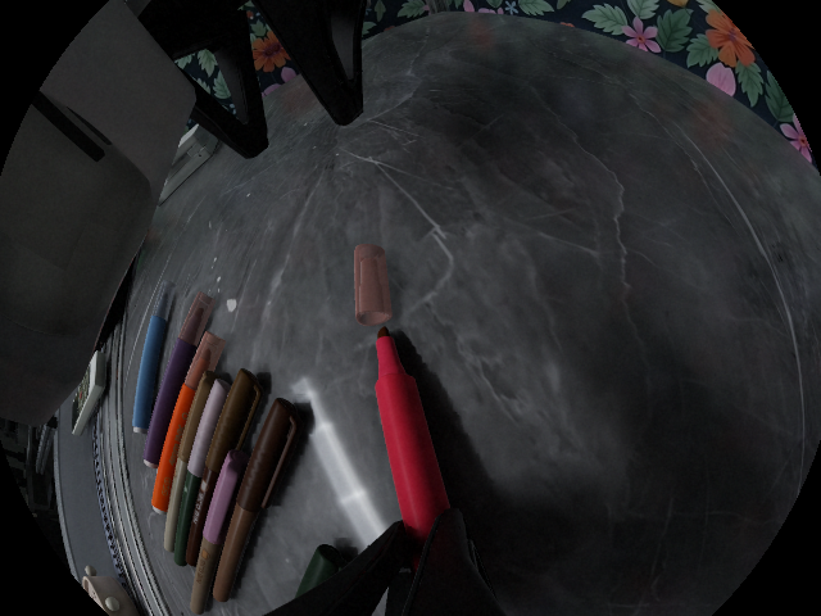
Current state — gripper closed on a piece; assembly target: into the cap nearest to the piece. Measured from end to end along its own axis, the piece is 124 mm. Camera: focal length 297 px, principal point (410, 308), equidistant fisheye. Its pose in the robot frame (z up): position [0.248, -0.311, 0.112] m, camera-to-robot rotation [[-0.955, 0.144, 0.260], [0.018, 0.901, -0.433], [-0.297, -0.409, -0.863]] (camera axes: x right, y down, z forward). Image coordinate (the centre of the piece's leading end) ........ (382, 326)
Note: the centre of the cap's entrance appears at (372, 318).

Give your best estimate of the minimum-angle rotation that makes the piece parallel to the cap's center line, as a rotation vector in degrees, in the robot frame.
[-11, -1, -10]

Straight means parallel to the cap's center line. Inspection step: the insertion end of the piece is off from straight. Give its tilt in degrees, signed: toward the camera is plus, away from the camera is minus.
-14°

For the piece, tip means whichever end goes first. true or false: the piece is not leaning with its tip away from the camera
false

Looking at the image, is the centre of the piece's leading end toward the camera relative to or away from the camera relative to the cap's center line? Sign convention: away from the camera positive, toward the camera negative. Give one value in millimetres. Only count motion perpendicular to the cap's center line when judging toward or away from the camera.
+0.3

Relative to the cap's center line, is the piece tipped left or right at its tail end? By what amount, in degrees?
5° right

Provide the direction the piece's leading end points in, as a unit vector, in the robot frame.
[0.27, -0.94, -0.19]

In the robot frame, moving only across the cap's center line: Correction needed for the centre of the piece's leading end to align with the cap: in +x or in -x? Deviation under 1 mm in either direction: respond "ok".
+x

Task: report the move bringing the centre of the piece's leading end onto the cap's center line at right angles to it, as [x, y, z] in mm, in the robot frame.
[3.5, 0.4, 1.7]
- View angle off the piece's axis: 52°
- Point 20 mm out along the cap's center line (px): (376, 363)
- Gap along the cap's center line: 4.2 mm
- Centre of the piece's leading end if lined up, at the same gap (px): (373, 327)
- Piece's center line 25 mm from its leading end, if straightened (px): (388, 385)
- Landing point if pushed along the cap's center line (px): (381, 317)
